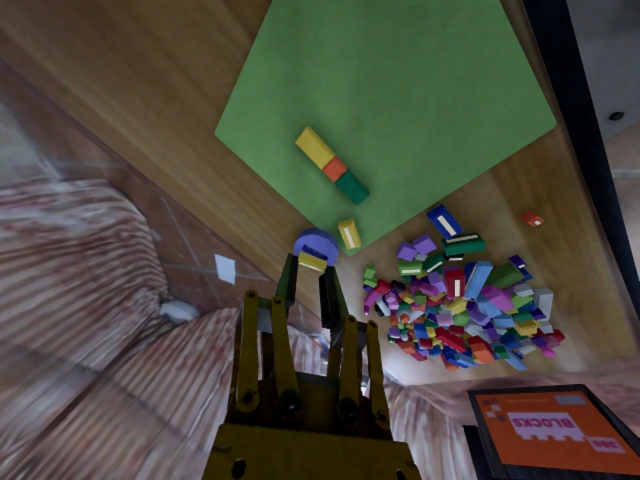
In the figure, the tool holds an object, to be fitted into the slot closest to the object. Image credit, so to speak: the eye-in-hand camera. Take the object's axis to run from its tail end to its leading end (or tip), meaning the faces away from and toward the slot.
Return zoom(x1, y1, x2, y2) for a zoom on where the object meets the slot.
zoom(260, 200, 360, 300)
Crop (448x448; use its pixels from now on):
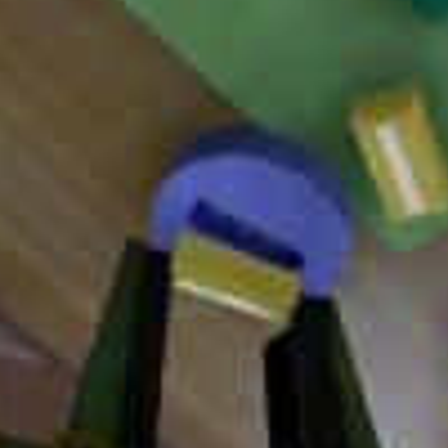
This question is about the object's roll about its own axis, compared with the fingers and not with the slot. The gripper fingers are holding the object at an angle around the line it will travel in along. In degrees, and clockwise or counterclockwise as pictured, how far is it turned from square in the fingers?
4 degrees, clockwise
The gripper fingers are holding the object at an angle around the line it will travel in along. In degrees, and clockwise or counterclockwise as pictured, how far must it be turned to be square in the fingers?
4 degrees, counterclockwise
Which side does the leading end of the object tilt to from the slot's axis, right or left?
left
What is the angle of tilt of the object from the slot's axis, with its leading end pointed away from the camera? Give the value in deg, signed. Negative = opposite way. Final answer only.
-7
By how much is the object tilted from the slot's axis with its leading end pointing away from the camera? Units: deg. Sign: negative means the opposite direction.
-7
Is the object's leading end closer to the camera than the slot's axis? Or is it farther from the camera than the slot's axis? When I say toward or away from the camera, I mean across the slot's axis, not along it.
closer
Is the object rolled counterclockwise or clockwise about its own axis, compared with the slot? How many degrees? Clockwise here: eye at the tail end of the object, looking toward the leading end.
counterclockwise, 1°
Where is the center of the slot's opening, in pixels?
[246, 239]
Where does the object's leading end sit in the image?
[234, 262]
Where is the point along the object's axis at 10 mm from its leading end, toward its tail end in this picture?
[230, 294]
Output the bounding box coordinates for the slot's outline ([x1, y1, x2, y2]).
[185, 198, 307, 278]
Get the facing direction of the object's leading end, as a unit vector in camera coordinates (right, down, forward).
[0.08, -0.70, 0.71]
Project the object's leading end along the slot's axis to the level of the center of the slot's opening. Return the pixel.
[248, 223]
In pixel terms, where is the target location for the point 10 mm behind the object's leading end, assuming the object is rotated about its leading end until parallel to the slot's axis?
[225, 289]
